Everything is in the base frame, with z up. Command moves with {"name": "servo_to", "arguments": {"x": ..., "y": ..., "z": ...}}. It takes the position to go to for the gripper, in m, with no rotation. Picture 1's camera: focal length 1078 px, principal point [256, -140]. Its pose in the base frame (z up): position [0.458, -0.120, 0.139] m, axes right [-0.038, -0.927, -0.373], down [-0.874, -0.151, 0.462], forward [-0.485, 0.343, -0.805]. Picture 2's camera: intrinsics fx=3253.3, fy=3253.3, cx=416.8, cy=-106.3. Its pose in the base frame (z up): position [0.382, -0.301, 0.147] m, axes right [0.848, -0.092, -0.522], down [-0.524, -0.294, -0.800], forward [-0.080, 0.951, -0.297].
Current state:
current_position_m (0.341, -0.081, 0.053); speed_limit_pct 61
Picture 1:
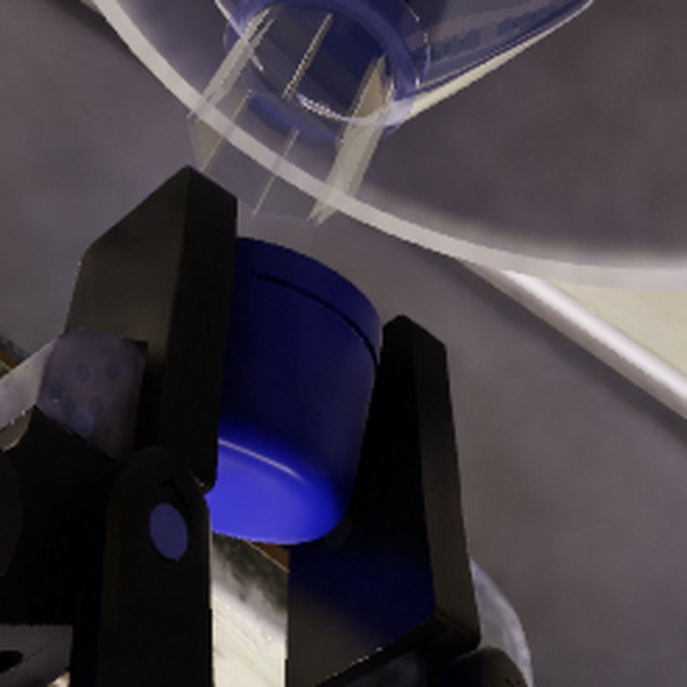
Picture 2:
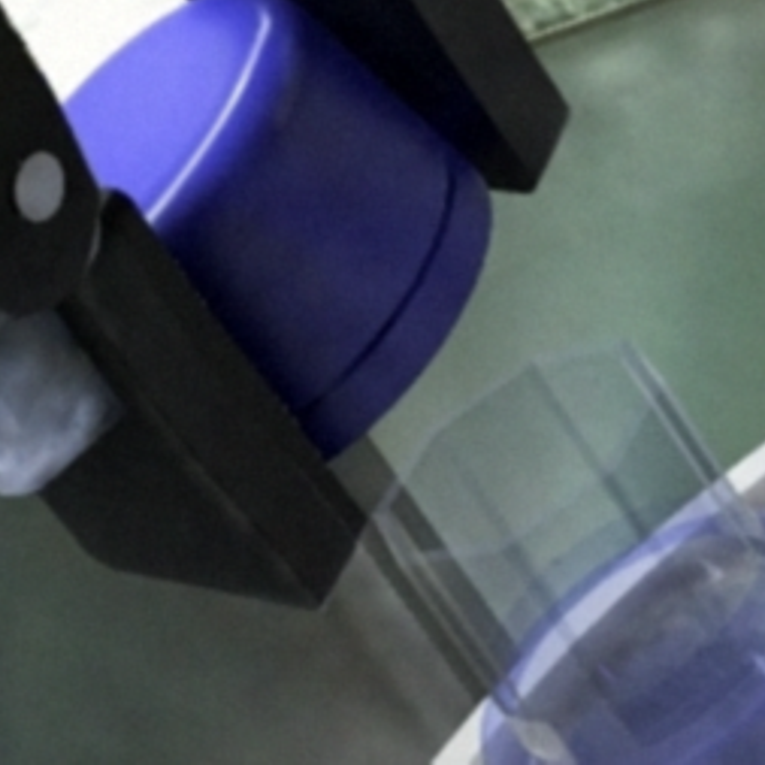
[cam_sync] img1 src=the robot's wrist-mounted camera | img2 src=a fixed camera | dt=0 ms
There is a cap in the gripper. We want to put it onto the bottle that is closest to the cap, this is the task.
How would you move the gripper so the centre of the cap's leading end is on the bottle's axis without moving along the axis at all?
{"name": "servo_to", "arguments": {"x": 0.346, "y": -0.075, "z": 0.053}}
